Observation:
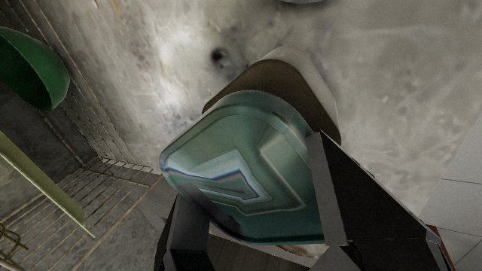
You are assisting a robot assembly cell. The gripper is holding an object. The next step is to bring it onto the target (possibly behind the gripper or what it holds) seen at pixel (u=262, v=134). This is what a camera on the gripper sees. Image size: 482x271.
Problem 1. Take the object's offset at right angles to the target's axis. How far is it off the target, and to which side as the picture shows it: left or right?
5 mm to the right

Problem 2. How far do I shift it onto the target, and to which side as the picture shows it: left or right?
5 mm to the left

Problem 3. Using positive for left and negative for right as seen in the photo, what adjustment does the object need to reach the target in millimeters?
+5 mm

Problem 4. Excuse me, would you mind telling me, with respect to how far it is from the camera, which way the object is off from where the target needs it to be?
Too far from the camera
